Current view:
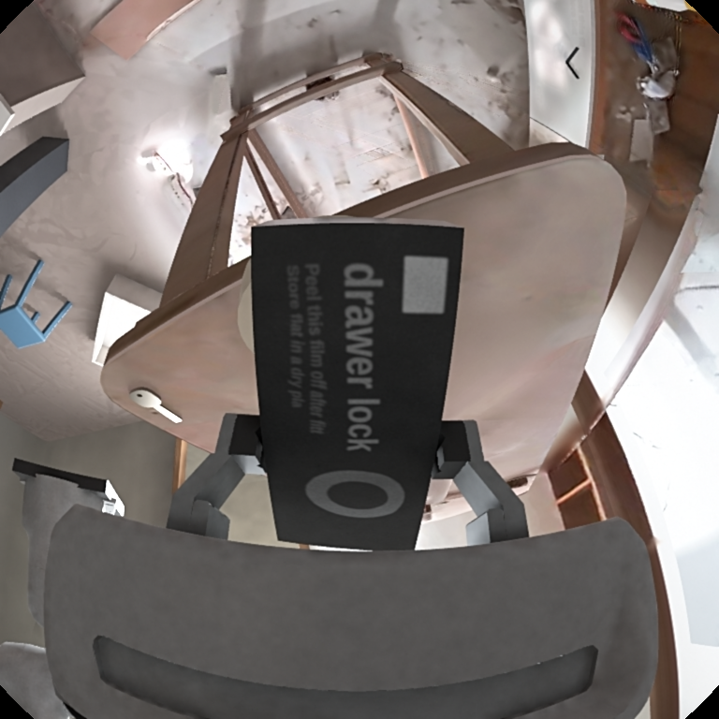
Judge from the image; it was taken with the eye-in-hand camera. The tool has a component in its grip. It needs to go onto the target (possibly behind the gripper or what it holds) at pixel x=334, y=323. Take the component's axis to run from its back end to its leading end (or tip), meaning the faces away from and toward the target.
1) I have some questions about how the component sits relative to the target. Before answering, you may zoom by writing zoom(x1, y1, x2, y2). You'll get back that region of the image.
zoom(200, 110, 640, 550)
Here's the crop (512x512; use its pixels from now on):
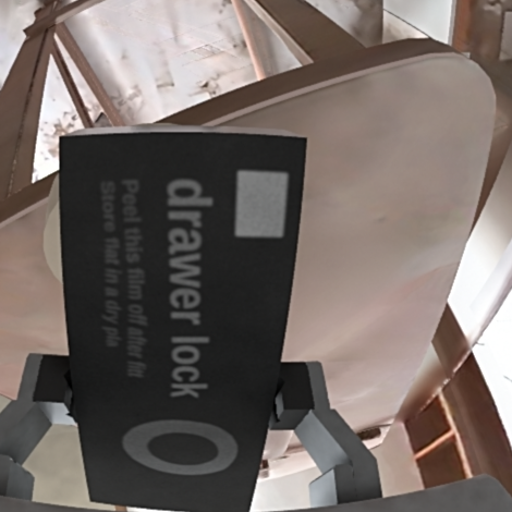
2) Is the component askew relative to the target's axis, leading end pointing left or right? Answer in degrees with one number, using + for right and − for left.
6
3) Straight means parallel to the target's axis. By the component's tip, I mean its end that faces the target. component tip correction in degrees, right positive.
-6
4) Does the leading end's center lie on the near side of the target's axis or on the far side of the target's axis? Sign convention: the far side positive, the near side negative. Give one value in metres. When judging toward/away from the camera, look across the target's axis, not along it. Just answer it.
-0.001
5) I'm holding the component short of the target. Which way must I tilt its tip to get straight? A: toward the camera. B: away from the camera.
A
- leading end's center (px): (168, 357)
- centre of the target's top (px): (156, 248)
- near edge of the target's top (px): (144, 154)
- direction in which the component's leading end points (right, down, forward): [-0.01, -0.47, 0.88]
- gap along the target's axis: 0.050 m
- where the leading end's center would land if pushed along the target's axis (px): (152, 247)
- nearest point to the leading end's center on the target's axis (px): (172, 357)
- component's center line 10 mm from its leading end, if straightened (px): (172, 384)
